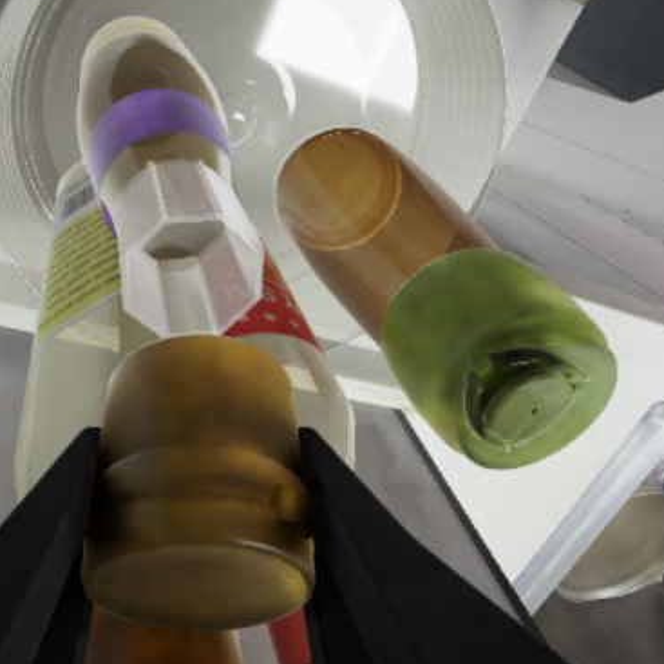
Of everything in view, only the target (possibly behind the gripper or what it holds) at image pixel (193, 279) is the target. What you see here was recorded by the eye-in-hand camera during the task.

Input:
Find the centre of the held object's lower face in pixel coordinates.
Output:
(200, 393)

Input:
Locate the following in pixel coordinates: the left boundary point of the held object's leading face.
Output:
(110, 400)

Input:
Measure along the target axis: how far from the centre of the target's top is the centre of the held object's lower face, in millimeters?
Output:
10.2 mm

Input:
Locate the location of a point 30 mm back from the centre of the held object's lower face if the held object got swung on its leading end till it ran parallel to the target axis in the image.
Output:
(232, 538)

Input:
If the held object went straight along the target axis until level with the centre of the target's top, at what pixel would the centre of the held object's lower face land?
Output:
(192, 358)

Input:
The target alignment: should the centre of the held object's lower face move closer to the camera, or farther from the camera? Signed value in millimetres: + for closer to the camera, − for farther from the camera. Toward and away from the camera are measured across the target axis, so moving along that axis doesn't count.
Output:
17.7

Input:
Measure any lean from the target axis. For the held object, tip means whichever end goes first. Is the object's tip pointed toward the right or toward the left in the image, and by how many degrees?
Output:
Toward the right, 12°

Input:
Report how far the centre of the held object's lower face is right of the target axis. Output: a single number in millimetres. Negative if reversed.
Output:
-3.7

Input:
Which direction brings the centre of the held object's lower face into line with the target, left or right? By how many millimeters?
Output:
Right, 3.7 mm

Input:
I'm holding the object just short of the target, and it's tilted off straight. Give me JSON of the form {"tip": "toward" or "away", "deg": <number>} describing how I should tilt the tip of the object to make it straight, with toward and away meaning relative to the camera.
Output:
{"tip": "away", "deg": 12}

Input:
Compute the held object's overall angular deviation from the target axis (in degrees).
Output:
17°
